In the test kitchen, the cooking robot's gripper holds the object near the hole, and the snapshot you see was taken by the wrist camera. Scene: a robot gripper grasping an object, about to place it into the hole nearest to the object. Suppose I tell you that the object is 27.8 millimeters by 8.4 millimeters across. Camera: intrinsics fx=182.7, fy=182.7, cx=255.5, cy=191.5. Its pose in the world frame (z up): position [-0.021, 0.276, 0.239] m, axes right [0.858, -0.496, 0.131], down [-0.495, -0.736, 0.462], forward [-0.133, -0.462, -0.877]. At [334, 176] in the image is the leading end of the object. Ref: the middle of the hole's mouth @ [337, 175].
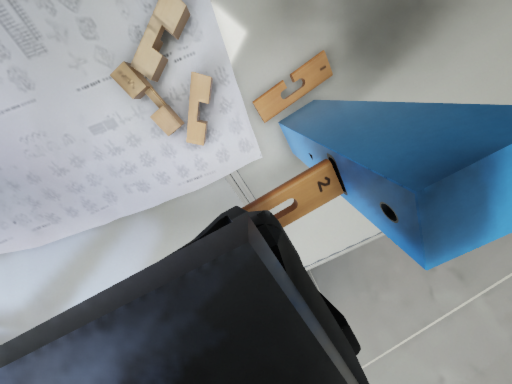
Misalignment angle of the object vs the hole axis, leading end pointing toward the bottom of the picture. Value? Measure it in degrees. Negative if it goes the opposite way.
-1

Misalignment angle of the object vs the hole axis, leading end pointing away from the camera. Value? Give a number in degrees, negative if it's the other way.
4

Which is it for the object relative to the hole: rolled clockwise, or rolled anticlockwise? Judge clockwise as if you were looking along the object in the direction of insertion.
anticlockwise

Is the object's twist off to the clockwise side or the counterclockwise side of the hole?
counterclockwise

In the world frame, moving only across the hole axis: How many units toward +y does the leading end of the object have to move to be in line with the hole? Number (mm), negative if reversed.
0
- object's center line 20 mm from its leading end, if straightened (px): [308, 190]

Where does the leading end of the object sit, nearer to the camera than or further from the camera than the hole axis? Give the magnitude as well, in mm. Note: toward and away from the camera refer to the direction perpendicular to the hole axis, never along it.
Hard to tell from this view: somewhere between 2 mm nearer and 8 mm further. A closer look or another angle would help.

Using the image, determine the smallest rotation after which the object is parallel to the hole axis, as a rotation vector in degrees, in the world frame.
[0, -4, 1]

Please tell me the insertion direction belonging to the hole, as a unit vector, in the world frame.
[1.00, 0.00, 0.00]
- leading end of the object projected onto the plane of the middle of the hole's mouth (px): [337, 174]
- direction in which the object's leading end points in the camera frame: [0.86, -0.51, -0.07]
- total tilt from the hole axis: 4°
